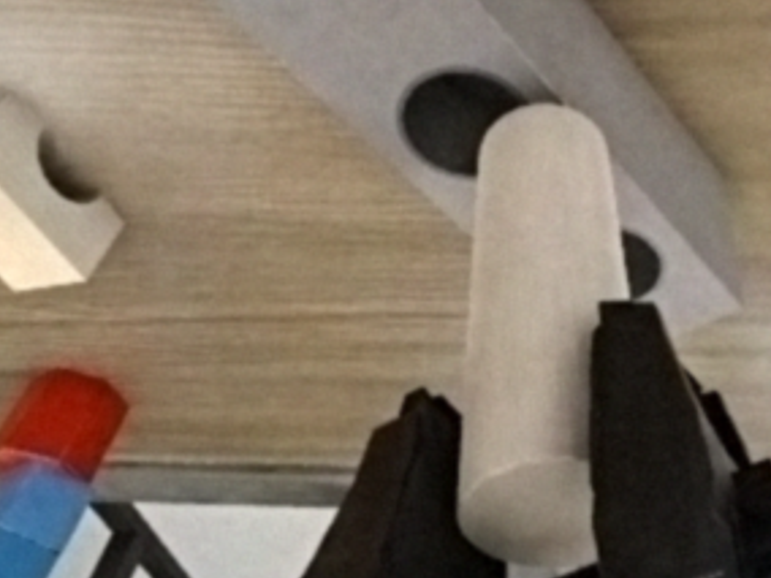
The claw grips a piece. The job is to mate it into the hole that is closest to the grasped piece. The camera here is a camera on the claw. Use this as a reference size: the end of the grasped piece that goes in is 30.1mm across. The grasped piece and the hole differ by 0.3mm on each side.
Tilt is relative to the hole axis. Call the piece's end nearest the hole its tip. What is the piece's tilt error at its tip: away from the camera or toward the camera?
The tip is off by 4° away from the camera.
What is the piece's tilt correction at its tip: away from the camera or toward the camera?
The tip needs 4° toward the camera.
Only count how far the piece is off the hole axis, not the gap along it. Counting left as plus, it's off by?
-19.2 mm
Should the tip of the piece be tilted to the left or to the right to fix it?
The tip should be tilted to the right.
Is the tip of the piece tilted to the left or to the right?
The tip is tilted to the left.
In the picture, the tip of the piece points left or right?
left
